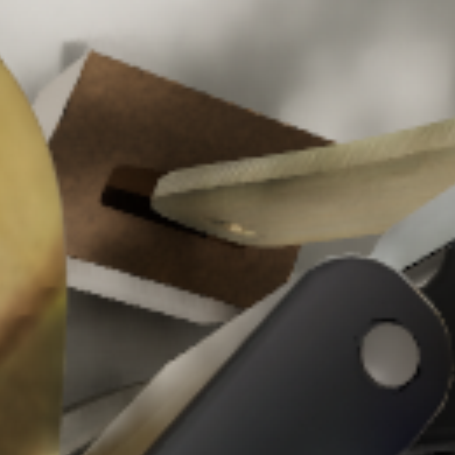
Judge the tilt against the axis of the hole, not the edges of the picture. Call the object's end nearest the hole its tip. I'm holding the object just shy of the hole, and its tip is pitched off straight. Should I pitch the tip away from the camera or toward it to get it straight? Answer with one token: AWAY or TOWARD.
AWAY

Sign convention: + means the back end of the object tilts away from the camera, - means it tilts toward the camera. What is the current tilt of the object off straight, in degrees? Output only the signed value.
+3

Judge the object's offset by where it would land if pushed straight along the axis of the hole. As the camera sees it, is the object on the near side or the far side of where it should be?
the far side

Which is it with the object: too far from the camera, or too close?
Too far from the camera, 2.0 mm.

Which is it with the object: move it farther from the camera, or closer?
Move it closer to the camera, 2.0 mm.

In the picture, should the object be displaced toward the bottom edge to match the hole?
No

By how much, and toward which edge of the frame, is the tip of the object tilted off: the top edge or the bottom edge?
2° toward the top edge

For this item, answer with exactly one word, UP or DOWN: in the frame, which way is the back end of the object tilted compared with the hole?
DOWN

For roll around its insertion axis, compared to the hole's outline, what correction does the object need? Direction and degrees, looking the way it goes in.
Counterclockwise 3°
